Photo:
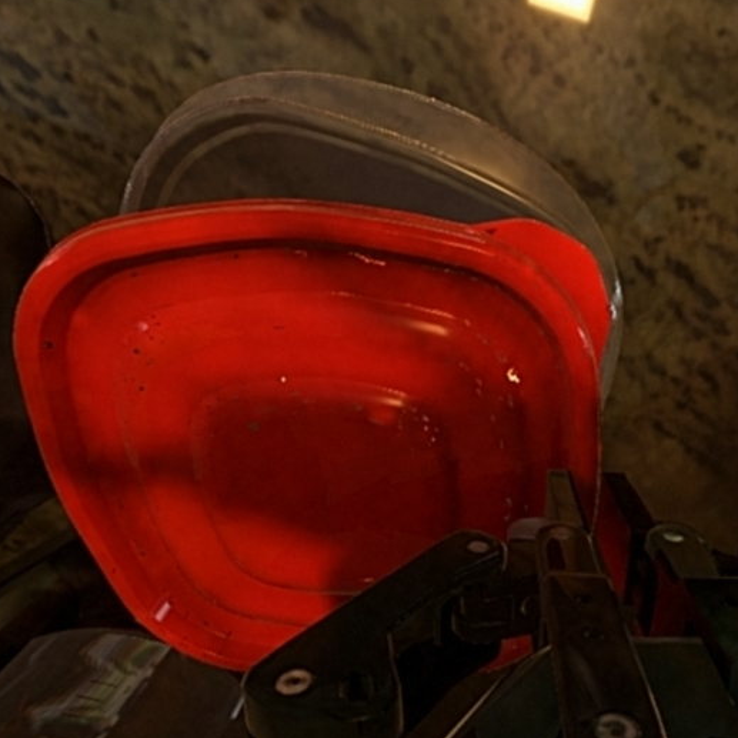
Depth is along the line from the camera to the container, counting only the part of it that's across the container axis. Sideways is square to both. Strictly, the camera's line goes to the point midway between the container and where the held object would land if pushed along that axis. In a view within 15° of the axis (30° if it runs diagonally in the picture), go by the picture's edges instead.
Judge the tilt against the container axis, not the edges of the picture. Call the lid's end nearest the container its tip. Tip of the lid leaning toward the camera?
Yes
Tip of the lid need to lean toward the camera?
No
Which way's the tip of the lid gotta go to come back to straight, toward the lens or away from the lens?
Away
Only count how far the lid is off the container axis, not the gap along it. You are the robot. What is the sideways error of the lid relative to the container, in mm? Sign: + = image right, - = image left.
+10.3 mm
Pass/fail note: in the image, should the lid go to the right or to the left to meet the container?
To the left
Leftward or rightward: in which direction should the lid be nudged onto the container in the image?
Leftward
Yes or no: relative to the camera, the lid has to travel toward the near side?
Yes
